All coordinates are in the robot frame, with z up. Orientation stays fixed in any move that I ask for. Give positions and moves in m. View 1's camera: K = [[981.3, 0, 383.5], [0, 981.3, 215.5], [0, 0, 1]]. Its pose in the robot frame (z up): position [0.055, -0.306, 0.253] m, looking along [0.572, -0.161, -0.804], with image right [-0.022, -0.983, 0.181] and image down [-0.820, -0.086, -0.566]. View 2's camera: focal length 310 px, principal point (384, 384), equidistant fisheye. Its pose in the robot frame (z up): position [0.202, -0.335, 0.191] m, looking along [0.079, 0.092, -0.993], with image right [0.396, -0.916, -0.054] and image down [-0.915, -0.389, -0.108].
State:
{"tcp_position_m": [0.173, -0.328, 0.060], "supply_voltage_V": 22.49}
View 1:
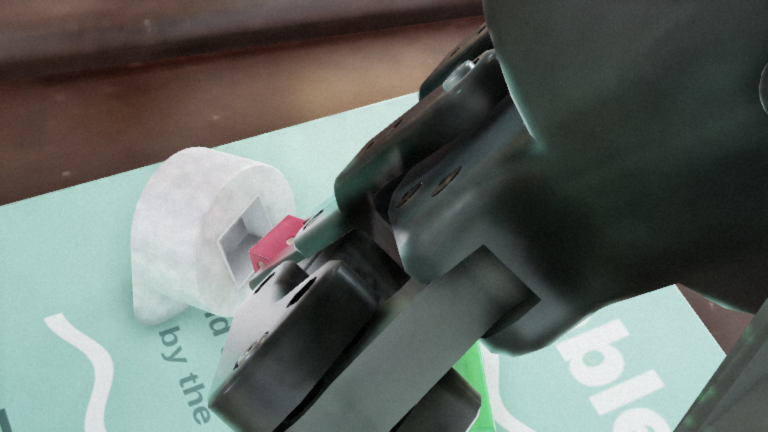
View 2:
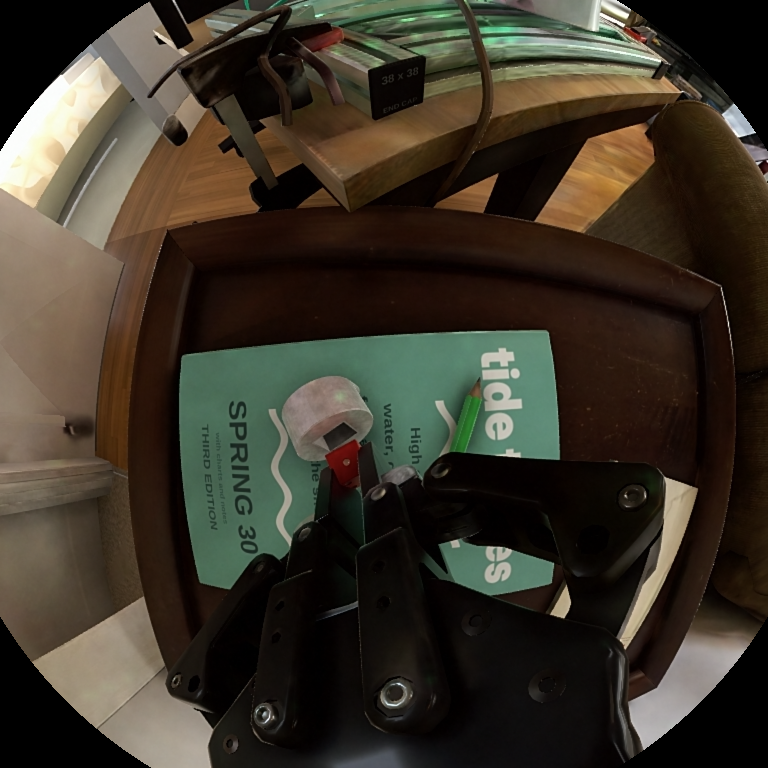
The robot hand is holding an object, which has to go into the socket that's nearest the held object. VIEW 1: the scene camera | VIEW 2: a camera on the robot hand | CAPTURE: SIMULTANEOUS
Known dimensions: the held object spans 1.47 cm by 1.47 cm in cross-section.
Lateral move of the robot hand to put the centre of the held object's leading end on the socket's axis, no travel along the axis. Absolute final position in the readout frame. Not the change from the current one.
[0.174, -0.327, 0.062]
